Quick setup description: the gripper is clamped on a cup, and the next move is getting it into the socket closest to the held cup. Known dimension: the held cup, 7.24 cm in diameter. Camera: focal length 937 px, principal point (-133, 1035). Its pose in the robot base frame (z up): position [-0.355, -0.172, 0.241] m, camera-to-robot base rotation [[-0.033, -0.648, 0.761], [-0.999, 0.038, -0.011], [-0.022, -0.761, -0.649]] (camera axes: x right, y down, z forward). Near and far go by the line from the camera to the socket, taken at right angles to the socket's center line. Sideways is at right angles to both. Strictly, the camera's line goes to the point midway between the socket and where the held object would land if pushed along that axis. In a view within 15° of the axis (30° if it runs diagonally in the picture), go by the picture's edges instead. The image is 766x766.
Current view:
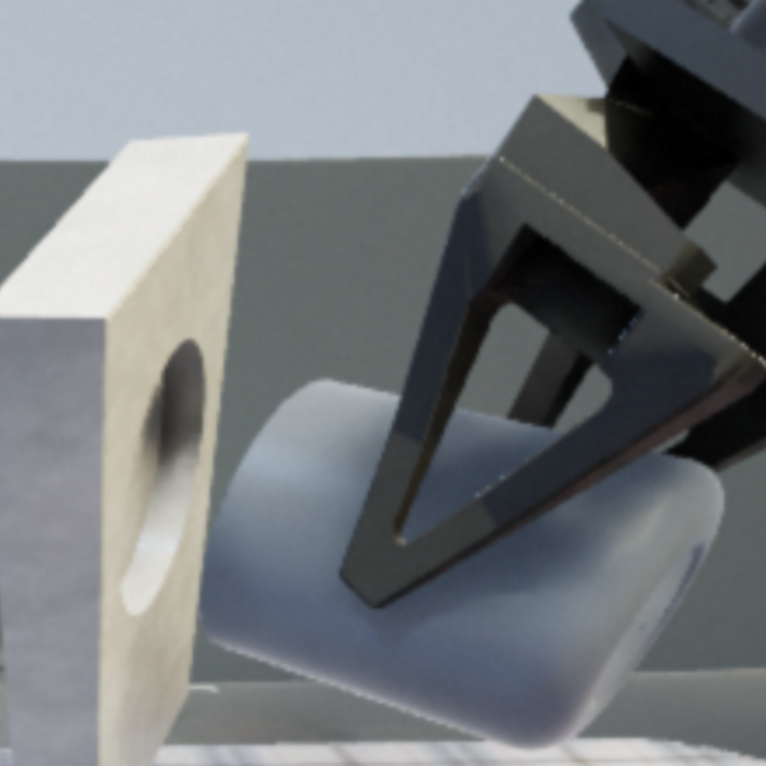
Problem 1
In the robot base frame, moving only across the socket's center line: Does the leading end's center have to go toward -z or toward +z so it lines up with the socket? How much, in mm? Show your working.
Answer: Move toward the bottom of the picture ≈ -7.0 mm, along [-0.16, 0.10, -0.98]
Move further from the camera ≈ -9.4 mm, along [0.83, -0.53, -0.19]
z: -7.0 × -0.98 + -9.4 × -0.19 = 8.6 mm
Final answer: 8.6 mm +z
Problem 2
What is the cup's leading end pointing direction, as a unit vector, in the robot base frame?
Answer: [0.76, 0.64, 0.09]
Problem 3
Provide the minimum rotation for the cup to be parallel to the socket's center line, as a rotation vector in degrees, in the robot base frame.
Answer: [-4, 3, 17]
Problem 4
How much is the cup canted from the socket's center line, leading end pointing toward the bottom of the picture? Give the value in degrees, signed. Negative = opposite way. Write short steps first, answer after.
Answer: Leading end at (273, 522)
50 mm back along its center line: (433, 568)
If it were straight, that would be at (454, 540)
The difference has a component of 30.5 px toward the bottom of the picture
At about 4.21 px/mm, that's 30.5 / 4.21 = 7.2 mm
Its rear end leans asin(7.2 / 50) = 8° that way, so its leading end points toward the top of the picture
Final answer: -8
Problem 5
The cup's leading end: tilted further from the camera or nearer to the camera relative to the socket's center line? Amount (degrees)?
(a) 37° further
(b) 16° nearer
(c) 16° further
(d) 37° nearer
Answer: c
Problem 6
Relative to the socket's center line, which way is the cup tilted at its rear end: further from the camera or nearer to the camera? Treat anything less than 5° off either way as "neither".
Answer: nearer
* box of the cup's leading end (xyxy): [197, 379, 347, 645]
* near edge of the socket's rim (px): (128, 481)
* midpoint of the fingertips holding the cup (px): (405, 590)
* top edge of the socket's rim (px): (193, 339)
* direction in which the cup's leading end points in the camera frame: [-0.67, -0.54, 0.51]
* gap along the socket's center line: 33.1 mm
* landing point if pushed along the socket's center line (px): (166, 512)
